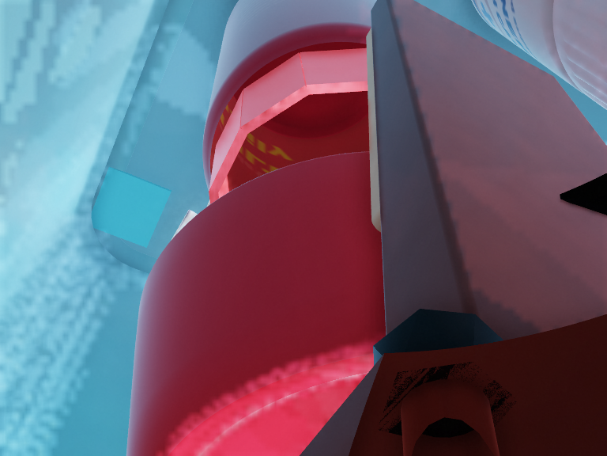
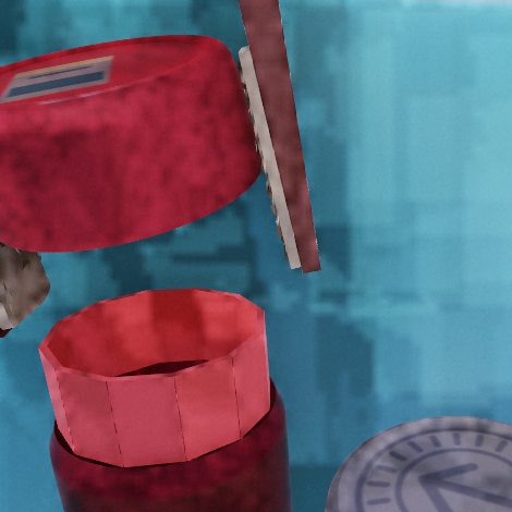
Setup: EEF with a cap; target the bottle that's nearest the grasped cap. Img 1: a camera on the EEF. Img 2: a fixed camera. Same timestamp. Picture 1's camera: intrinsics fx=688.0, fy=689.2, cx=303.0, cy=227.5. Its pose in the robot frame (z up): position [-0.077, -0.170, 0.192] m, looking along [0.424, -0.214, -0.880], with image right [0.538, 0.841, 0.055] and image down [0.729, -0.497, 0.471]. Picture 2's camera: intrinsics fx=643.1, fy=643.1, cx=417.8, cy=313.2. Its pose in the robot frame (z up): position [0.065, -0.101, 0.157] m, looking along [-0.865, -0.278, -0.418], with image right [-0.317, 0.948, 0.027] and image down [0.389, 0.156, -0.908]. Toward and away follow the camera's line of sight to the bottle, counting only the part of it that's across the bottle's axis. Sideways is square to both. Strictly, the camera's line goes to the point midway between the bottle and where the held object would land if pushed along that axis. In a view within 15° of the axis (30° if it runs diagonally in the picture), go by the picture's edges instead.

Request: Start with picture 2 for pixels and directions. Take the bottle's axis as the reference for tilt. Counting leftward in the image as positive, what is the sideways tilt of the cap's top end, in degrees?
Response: 11°
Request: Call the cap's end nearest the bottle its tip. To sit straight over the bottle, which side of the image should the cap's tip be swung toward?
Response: Left
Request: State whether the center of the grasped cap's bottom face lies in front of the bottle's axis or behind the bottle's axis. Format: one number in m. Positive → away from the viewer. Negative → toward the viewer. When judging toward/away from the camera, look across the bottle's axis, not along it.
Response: 0.003
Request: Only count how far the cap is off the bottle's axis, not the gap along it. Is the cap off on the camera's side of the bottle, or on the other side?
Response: the other side
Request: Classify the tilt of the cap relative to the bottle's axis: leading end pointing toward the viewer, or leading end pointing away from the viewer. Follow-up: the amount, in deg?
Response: 6° away
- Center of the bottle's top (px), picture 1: (348, 215)
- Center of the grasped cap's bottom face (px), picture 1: (351, 322)
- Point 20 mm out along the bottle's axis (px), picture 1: (365, 286)
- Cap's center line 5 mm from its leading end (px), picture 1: (358, 356)
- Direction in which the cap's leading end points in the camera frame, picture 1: [-0.10, -0.65, 0.75]
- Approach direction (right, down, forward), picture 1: [-0.05, -0.47, 0.88]
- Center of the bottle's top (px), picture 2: (158, 327)
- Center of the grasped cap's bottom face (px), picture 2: (134, 188)
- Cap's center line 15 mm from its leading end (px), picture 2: (103, 108)
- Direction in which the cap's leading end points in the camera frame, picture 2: [0.11, 0.82, 0.57]
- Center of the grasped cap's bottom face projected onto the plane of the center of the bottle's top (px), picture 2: (155, 322)
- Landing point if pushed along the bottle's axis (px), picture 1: (330, 214)
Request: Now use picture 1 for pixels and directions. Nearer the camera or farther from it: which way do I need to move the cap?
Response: Farther from it.
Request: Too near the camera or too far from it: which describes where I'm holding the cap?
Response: Too near the camera.
